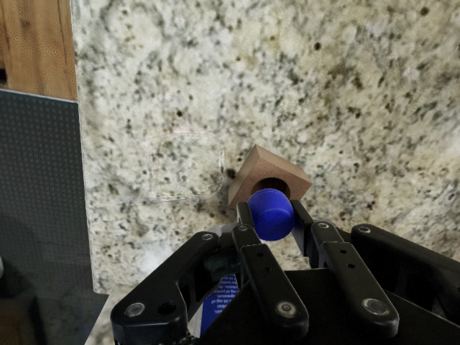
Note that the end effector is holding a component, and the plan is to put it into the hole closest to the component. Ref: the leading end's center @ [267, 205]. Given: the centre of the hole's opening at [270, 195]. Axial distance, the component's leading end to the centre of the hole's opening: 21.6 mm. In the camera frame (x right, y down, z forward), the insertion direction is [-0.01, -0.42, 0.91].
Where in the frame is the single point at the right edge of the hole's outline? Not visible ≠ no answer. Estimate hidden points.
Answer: [289, 189]
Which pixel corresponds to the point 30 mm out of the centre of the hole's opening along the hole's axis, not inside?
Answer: [277, 217]
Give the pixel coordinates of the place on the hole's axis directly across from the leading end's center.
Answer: [275, 210]
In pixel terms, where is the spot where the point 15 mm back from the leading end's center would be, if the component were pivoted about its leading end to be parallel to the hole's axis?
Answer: [270, 217]
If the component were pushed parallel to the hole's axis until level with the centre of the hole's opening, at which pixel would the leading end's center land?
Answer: [262, 190]
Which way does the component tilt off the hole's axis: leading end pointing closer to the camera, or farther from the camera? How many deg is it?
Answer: 1° closer
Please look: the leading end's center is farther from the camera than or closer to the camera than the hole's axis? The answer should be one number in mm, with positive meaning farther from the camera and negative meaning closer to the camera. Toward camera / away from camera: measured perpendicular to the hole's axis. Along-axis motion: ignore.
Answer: -5.9
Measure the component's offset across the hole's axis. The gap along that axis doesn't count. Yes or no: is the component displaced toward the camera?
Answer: Yes
